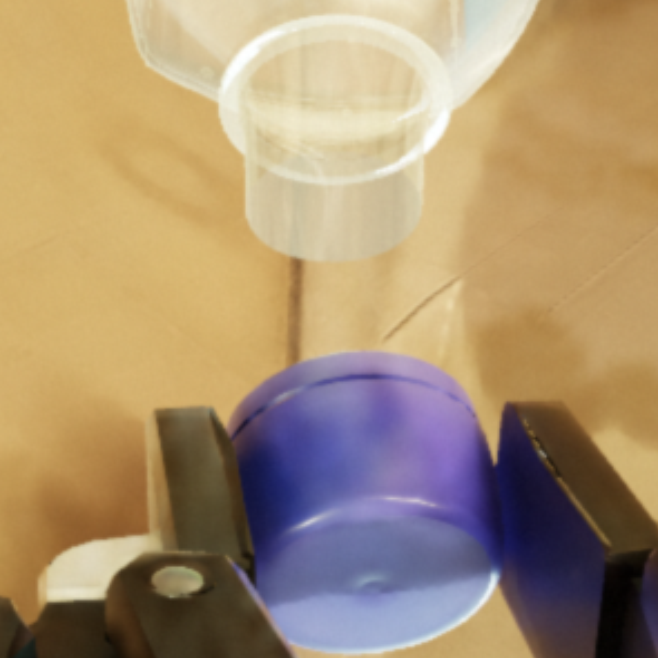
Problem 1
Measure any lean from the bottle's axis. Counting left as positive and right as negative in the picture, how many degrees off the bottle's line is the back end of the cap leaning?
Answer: -7.2°

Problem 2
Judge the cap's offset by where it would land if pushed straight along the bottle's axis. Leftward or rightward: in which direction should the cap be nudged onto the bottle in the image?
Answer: Leftward

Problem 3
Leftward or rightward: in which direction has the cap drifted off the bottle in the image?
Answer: Rightward

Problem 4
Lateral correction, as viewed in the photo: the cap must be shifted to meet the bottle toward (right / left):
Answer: Left

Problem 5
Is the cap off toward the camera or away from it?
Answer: toward

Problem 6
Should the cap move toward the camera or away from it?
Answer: away

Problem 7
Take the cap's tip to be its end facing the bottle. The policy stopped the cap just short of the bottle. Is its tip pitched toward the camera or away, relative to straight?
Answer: Its tip is pitched away from the camera.

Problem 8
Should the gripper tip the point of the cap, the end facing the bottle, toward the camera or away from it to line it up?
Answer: Toward the camera

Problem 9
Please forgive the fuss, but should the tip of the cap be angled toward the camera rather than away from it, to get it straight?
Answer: Yes
